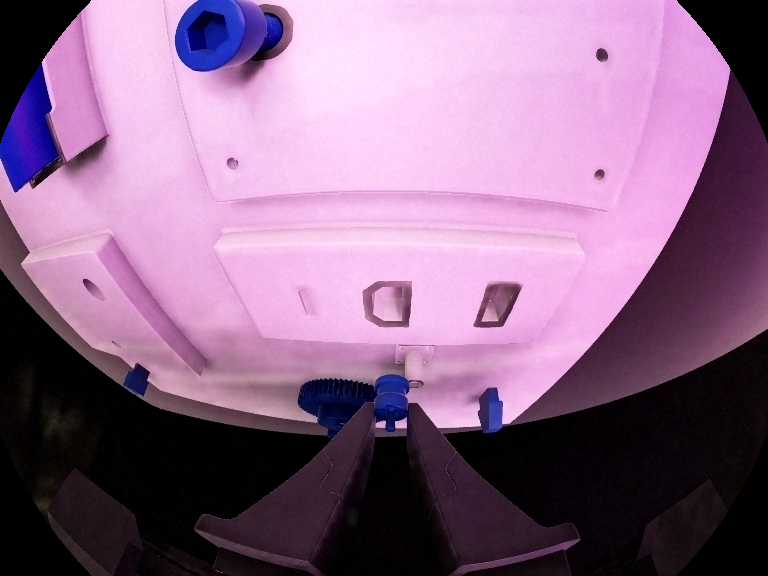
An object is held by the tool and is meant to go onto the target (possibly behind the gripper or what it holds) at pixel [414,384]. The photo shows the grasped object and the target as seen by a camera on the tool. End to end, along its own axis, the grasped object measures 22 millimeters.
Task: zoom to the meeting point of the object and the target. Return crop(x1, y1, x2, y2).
crop(340, 340, 450, 450)
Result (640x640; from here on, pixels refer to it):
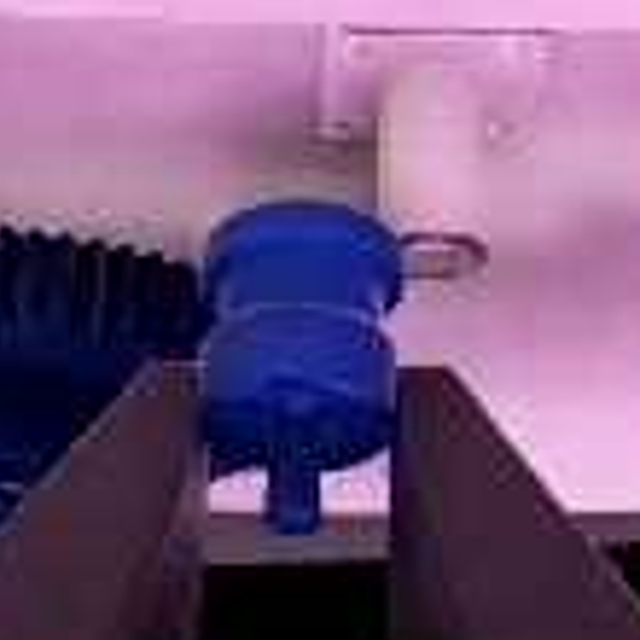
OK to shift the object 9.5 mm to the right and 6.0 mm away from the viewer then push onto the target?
No. Tilt the object's back end 12° away from the viewer, pivoting on its leading end. Then make that move, and slide it straight on.
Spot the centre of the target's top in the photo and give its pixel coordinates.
(432, 259)
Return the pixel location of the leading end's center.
(303, 253)
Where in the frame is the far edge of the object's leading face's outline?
(305, 308)
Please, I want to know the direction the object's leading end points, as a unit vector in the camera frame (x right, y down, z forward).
[0.05, -0.57, 0.82]
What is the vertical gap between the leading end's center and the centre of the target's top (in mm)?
2.1
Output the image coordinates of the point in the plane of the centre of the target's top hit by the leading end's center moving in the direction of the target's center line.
(304, 226)
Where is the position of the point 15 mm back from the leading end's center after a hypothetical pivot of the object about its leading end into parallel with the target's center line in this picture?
(296, 449)
